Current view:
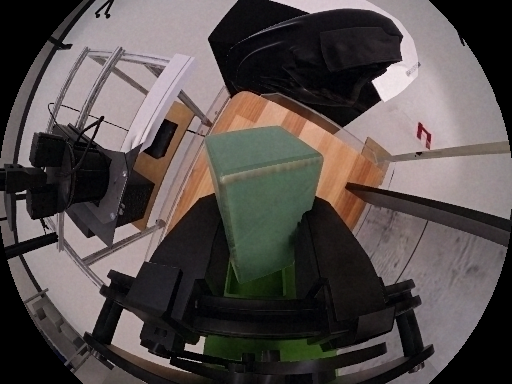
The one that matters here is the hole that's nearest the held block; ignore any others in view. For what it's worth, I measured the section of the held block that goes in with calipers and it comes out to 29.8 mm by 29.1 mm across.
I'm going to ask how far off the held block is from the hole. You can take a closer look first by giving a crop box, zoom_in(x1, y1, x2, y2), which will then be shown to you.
zoom_in(170, 80, 420, 330)
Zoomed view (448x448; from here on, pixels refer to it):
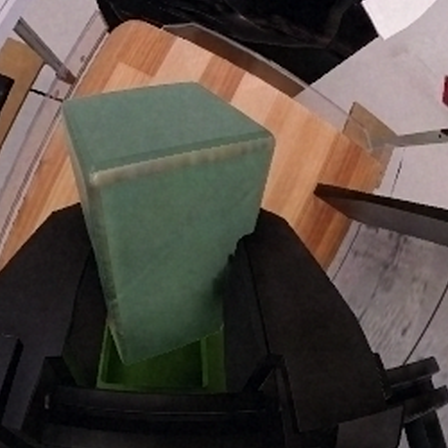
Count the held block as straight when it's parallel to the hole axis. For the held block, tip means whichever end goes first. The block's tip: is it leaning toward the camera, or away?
away
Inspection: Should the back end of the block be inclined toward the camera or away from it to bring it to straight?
The back end should be inclined 3° away from the camera.
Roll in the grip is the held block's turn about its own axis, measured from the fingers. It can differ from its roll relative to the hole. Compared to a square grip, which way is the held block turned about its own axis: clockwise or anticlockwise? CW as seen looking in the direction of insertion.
anticlockwise
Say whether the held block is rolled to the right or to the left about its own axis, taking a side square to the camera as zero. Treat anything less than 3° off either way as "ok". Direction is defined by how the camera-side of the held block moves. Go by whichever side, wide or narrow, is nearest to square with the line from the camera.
right
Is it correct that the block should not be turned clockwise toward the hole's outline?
No
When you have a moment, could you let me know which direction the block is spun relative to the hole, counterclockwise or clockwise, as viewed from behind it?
Counterclockwise
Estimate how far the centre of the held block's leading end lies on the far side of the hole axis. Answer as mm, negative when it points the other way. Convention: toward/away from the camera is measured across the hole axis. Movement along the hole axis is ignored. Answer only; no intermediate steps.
0
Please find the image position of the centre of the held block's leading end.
[156, 310]
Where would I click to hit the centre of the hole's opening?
[156, 341]
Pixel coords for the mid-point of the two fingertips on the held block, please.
[168, 236]
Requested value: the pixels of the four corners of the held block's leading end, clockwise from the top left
[96, 288], [182, 262], [223, 331], [124, 368]
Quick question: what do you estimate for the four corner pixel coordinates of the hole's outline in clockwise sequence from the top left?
[112, 300], [203, 303], [208, 386], [99, 382]
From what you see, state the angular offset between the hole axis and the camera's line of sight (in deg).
28°
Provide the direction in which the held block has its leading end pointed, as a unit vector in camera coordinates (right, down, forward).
[0.01, 0.78, 0.63]
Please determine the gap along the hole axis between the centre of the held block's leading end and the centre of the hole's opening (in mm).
19 mm
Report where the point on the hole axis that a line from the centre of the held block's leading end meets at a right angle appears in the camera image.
[157, 311]
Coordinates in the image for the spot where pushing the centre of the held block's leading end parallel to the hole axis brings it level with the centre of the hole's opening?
[155, 340]
